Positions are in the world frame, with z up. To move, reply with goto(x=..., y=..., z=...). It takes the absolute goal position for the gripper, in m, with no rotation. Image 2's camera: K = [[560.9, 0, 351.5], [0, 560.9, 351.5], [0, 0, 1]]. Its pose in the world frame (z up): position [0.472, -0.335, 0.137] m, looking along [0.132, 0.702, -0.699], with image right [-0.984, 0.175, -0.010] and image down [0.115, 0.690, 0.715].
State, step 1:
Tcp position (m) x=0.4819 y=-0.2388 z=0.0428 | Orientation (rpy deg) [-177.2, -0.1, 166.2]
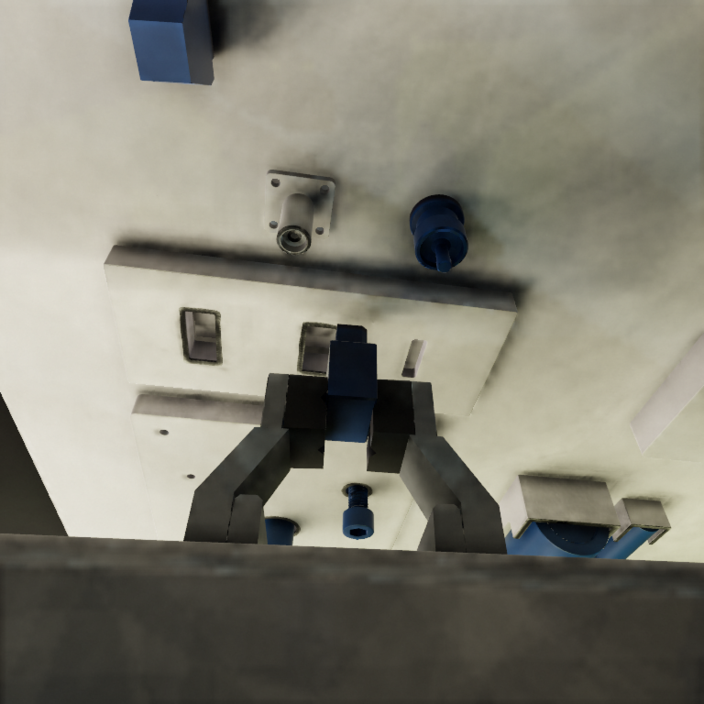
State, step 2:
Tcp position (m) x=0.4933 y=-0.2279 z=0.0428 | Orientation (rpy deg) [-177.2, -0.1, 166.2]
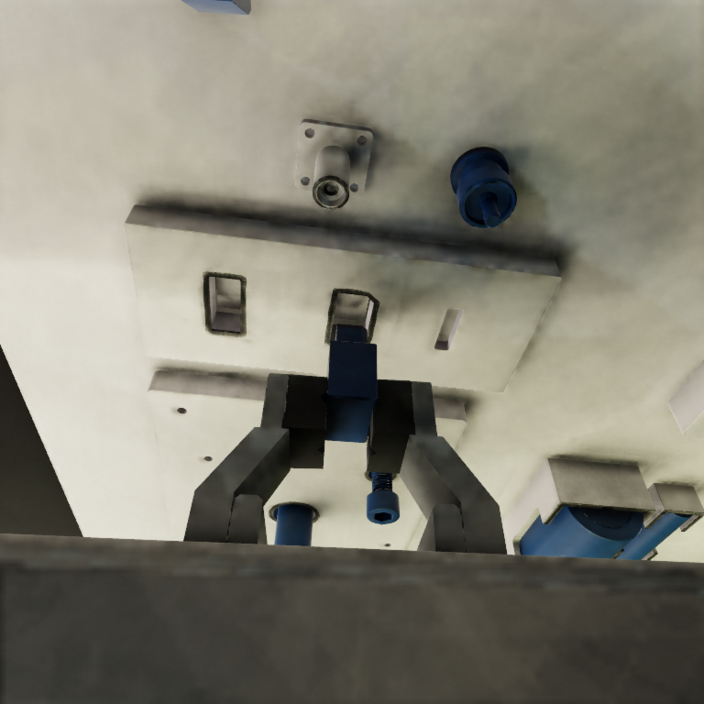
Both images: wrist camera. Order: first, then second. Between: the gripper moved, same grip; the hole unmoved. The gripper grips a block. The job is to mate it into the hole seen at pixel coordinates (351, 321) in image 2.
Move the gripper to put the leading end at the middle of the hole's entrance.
goto(x=0.4933, y=-0.2252, z=0.0305)

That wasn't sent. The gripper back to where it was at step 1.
goto(x=0.4819, y=-0.2388, z=0.0428)
